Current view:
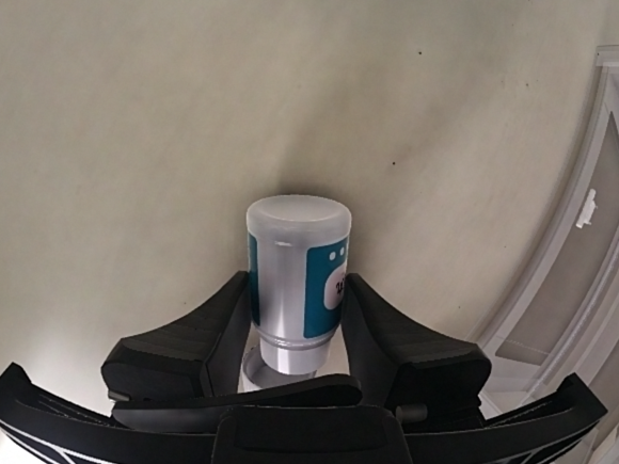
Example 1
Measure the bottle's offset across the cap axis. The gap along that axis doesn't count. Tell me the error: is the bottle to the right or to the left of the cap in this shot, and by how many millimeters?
To the right, 7.1 millimeters

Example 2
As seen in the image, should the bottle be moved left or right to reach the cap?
Left
